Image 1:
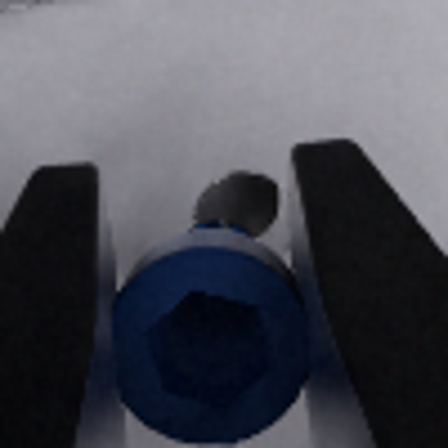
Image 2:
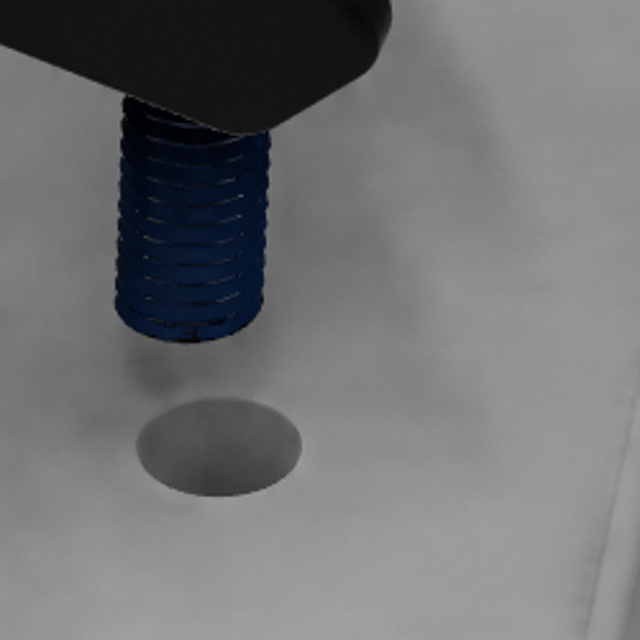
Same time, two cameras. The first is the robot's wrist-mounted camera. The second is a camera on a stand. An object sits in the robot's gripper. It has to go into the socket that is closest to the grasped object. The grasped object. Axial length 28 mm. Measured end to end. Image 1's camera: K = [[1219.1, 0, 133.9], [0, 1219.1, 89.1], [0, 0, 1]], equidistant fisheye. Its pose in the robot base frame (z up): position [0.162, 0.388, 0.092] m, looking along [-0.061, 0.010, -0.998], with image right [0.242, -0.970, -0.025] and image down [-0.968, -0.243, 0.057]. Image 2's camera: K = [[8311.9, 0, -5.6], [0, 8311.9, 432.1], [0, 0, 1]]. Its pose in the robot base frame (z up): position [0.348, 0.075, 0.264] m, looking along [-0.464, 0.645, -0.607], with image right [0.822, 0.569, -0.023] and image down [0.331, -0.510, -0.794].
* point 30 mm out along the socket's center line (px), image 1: x=274, y=299
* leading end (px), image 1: x=217, y=268
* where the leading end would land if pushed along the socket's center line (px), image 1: x=213, y=252
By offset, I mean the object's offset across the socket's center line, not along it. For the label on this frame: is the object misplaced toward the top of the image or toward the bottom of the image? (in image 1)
Bottom
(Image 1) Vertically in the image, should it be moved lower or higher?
Higher
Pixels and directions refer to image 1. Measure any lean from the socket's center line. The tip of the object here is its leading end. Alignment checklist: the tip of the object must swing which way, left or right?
left
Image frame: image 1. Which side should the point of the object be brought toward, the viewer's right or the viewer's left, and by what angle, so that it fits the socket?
The viewer's left, 3.5°
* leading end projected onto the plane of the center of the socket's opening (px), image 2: x=189, y=407
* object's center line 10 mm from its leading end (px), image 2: x=195, y=152
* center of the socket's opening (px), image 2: x=219, y=444
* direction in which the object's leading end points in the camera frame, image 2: [-0.02, 0.82, 0.57]
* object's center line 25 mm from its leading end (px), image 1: x=209, y=338
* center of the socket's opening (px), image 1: x=244, y=222
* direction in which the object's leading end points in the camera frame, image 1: [0.09, -0.03, 1.00]
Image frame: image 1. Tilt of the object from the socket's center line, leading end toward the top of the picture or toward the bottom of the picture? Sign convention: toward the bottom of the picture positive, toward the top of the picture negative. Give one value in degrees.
1.4
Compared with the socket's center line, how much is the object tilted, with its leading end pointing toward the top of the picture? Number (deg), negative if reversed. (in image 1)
-1.4
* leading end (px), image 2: x=188, y=305
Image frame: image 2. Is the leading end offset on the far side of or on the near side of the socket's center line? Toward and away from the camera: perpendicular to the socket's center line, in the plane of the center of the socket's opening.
far side
